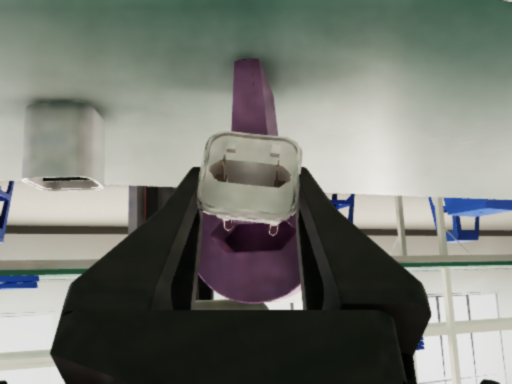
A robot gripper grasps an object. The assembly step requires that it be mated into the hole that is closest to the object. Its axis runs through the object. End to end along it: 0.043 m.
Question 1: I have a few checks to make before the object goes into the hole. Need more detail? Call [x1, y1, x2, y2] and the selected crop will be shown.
[180, 160, 340, 320]
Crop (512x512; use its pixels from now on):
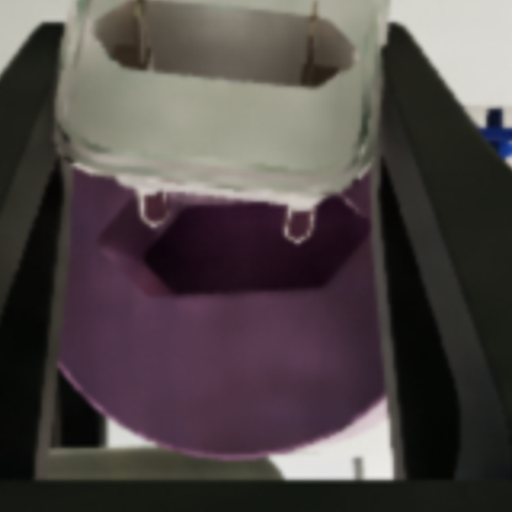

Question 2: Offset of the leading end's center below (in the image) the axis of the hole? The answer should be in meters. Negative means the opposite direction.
-0.001

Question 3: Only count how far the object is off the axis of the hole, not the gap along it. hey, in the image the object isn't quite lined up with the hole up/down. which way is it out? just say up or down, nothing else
up
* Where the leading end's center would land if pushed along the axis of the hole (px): x=232, y=229

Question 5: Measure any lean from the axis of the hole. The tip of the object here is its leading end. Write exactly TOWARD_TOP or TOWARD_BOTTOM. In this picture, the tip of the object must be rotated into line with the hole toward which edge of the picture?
TOWARD_TOP

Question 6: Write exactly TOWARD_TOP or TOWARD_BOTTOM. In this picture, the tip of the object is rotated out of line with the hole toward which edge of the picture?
TOWARD_BOTTOM
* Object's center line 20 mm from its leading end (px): x=225, y=141
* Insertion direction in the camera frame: [0.17, 0.18, 0.97]
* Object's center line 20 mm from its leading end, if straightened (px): x=193, y=206

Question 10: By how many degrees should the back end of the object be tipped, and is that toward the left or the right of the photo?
9°, toward the left.
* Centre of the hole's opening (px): x=232, y=234
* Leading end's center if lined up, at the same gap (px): x=225, y=230

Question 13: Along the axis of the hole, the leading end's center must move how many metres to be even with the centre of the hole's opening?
Can't tell exactly from nearly end-on: about 0.000 to 0.019 m. A look from the side would settle it.
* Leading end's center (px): x=225, y=225

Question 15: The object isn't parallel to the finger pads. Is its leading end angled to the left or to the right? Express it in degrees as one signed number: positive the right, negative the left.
0
